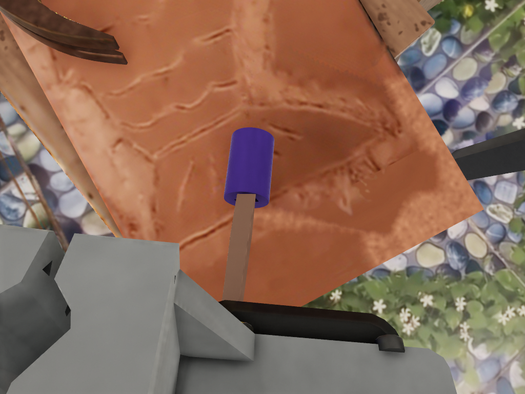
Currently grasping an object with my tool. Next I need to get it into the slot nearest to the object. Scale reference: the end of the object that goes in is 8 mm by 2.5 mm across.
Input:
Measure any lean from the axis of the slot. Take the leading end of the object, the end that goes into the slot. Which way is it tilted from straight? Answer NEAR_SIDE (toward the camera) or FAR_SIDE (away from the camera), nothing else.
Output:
NEAR_SIDE

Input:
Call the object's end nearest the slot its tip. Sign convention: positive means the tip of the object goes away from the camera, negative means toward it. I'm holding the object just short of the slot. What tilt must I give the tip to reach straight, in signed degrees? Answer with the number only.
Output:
10.2

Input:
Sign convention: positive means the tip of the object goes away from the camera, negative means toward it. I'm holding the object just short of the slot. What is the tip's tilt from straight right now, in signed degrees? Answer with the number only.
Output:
-10.2

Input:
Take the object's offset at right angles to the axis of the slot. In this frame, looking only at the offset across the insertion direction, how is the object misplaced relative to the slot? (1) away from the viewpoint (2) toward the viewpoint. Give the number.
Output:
2

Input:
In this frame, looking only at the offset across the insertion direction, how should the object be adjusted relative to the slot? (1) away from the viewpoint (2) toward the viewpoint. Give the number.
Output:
1
